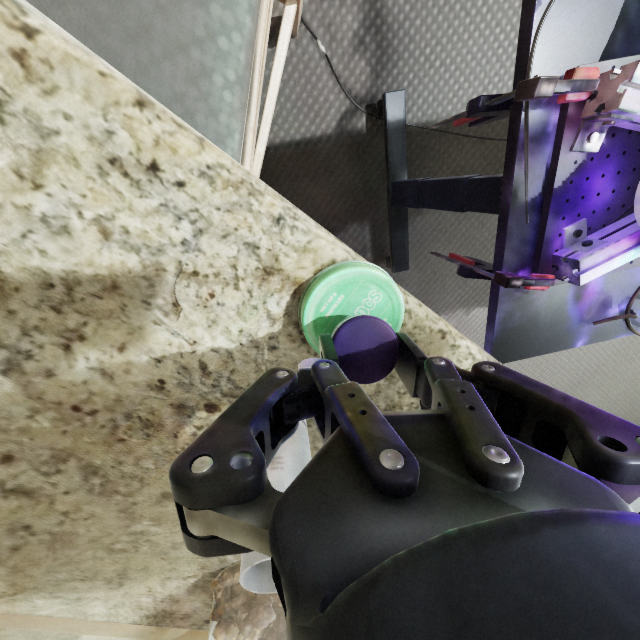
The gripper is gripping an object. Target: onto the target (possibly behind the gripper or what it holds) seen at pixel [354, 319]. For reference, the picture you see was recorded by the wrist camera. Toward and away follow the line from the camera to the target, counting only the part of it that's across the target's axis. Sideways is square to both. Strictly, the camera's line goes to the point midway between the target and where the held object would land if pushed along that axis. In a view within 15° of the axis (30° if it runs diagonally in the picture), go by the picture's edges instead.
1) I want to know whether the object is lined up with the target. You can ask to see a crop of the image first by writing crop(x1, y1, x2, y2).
crop(250, 260, 440, 450)
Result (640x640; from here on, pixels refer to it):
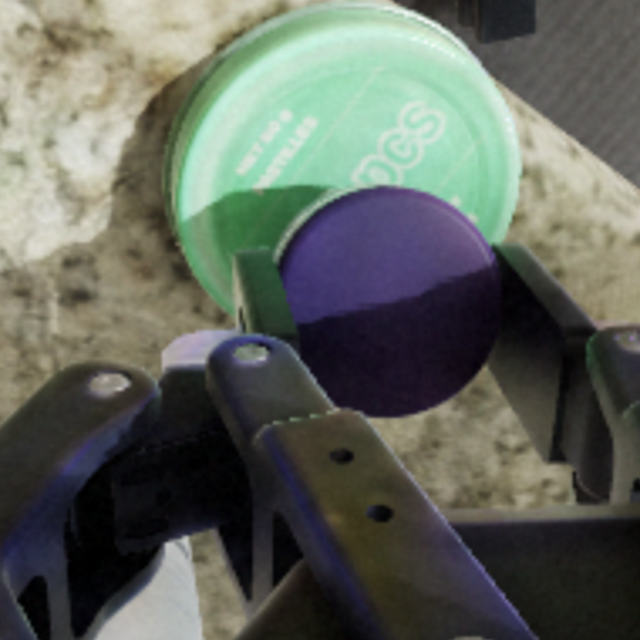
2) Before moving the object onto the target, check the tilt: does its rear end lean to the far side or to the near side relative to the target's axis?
near side
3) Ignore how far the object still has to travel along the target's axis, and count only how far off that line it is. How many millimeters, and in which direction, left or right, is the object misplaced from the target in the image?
5.4 mm, left
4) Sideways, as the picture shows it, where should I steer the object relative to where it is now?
Further right
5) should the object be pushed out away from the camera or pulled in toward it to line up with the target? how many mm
pulled in toward the camera, 8.9 mm
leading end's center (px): [373, 291]
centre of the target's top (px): [352, 199]
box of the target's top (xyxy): [175, 25, 522, 349]
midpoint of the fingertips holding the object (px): [374, 294]
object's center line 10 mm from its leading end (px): [384, 300]
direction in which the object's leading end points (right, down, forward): [-0.05, -0.06, 1.00]
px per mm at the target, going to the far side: 4.5
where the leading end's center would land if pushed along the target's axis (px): [348, 246]
